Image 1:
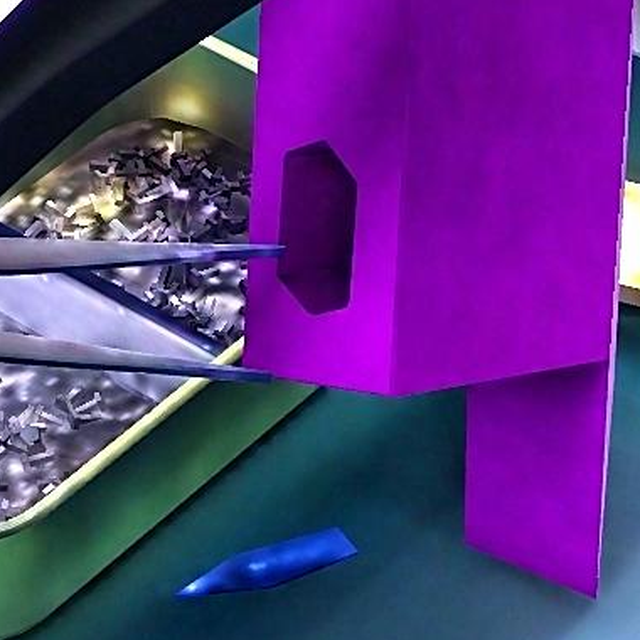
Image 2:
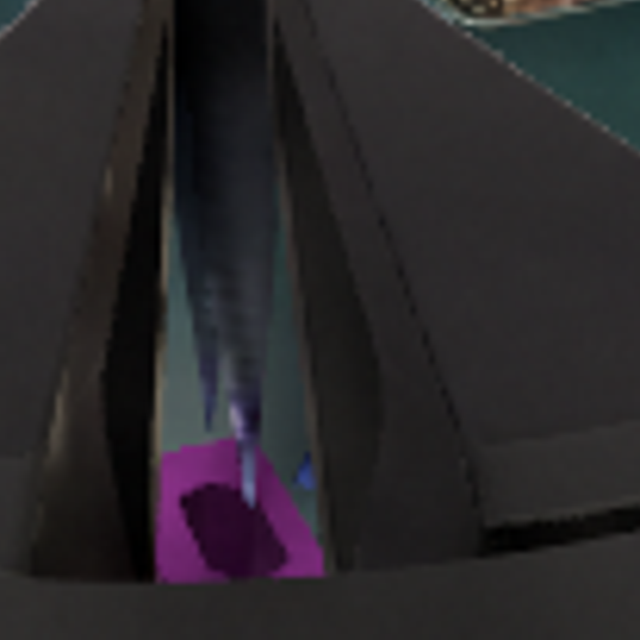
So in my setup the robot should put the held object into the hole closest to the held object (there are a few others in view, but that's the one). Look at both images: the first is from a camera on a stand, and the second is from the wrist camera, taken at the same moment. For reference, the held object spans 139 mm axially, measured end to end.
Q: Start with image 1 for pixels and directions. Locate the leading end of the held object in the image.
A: (276, 314)

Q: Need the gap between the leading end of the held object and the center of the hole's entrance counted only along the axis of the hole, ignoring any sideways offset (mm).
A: 2.1 mm

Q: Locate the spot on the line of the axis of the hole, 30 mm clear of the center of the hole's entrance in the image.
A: (137, 246)

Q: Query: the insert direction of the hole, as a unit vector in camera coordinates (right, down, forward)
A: [0.50, -0.09, 0.86]

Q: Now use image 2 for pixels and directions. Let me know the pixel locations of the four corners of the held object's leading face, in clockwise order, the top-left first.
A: (205, 429), (212, 427), (255, 502), (247, 505)

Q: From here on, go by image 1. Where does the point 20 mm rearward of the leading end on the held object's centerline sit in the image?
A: (168, 308)

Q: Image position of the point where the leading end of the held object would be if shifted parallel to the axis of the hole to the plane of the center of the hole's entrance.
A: (288, 312)

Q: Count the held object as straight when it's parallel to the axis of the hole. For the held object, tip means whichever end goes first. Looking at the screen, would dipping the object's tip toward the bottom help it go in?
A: No

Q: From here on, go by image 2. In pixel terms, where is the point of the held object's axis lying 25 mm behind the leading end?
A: (226, 352)

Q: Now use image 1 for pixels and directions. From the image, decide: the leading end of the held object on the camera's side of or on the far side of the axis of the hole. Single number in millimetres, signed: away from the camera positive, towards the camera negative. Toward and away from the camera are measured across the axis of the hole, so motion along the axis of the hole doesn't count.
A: 5.0

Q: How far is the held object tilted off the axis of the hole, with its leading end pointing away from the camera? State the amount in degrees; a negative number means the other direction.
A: 5

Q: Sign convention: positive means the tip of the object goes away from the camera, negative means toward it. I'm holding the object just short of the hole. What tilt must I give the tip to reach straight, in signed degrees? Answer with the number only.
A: -5

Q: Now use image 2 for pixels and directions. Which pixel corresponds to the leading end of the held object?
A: (229, 465)

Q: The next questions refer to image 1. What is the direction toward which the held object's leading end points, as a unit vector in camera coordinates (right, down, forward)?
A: [0.44, 0.03, 0.90]

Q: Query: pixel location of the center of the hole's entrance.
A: (316, 227)

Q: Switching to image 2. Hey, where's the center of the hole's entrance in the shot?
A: (232, 530)

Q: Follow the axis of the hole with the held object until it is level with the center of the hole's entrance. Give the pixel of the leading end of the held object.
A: (229, 475)

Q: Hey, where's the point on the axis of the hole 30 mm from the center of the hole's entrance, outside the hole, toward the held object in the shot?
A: (232, 371)

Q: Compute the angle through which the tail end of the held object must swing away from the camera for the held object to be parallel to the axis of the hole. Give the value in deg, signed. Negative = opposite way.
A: 8

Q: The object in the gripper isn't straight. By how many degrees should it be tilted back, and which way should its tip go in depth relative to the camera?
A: 8°, tip toward the camera

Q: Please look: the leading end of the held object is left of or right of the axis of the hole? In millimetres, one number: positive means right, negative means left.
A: -0.3
